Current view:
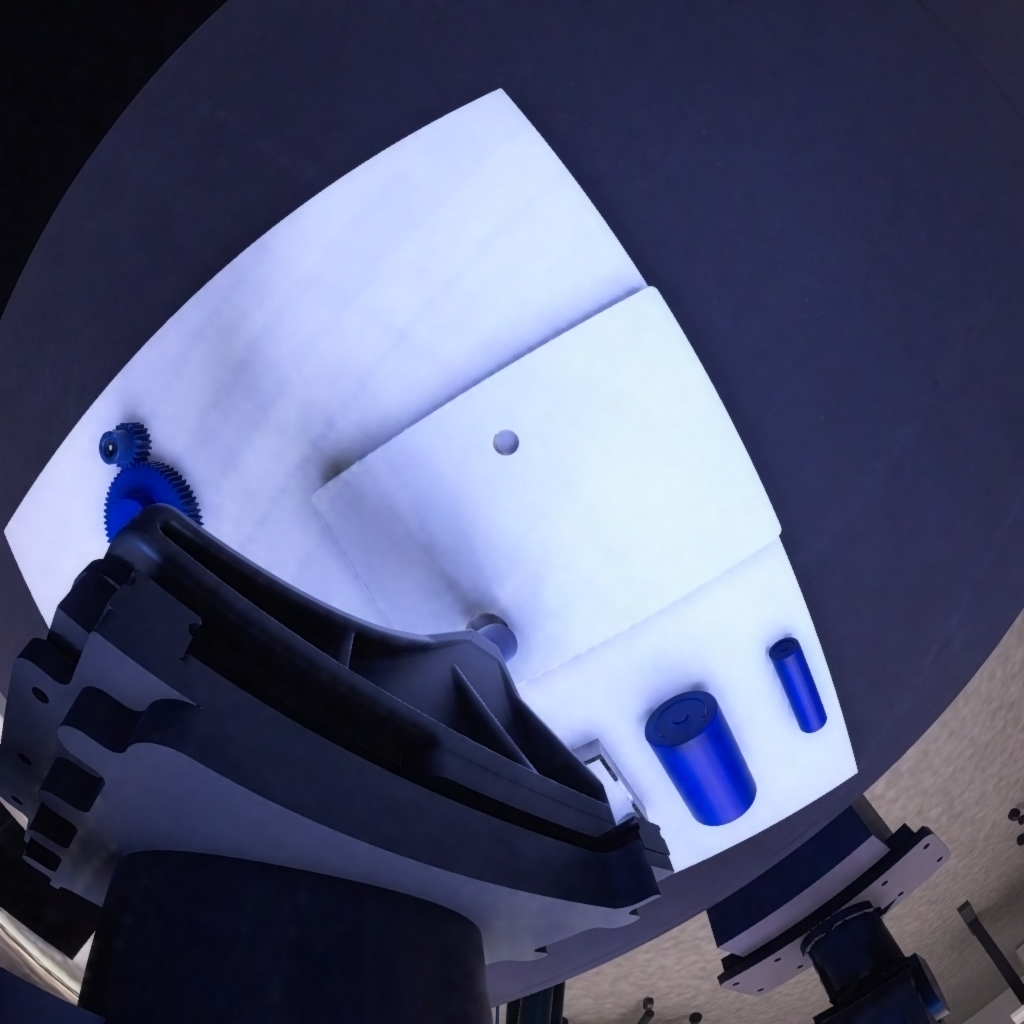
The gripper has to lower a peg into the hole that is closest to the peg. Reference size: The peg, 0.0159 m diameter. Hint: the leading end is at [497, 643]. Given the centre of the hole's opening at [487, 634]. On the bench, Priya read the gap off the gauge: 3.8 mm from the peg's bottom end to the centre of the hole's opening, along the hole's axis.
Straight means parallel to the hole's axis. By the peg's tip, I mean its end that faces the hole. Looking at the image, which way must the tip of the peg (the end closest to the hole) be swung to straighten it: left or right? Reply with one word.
left

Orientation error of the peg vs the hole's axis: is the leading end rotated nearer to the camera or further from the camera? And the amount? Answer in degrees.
Further, 8°

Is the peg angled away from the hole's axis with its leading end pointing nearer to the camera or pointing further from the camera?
Further

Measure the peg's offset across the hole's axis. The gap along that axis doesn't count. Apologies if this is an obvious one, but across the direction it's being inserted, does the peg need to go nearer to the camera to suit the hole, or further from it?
nearer
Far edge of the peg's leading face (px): [492, 662]
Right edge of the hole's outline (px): [509, 638]
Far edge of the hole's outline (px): [483, 653]
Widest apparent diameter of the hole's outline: 45 px
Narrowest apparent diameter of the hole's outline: 40 px
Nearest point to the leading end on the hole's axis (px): [486, 638]
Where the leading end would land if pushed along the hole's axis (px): [498, 639]
